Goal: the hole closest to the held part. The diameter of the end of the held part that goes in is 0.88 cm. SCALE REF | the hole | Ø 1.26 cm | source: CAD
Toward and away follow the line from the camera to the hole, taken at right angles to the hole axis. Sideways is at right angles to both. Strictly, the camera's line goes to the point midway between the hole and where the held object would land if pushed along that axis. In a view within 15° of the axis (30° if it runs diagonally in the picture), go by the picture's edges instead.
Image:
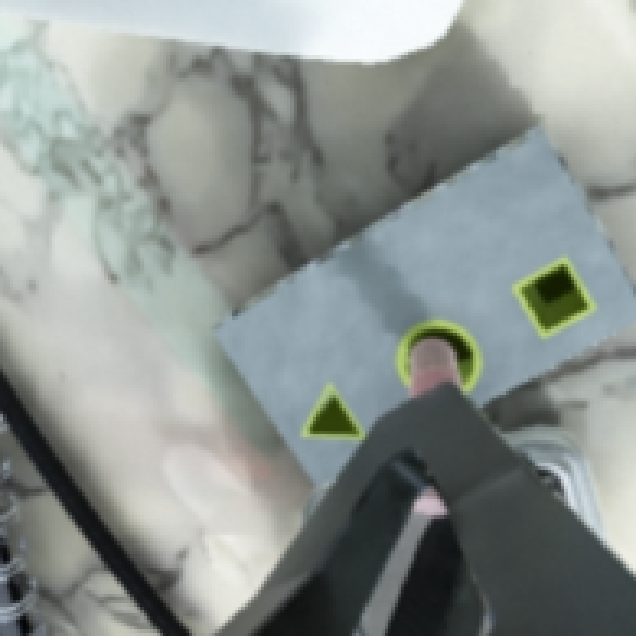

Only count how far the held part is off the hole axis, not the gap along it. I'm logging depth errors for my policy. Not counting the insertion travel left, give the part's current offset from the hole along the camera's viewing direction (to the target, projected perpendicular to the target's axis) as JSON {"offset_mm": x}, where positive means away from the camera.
{"offset_mm": -1.3}

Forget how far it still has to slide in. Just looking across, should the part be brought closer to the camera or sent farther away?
farther away

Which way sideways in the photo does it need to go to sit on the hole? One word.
right

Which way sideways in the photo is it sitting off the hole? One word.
left

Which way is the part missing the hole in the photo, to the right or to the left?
It's missing it to the left.

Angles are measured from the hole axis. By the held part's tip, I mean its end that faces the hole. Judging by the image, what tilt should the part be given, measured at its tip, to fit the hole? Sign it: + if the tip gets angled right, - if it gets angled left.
15°

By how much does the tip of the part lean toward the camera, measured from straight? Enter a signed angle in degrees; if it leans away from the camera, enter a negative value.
8°
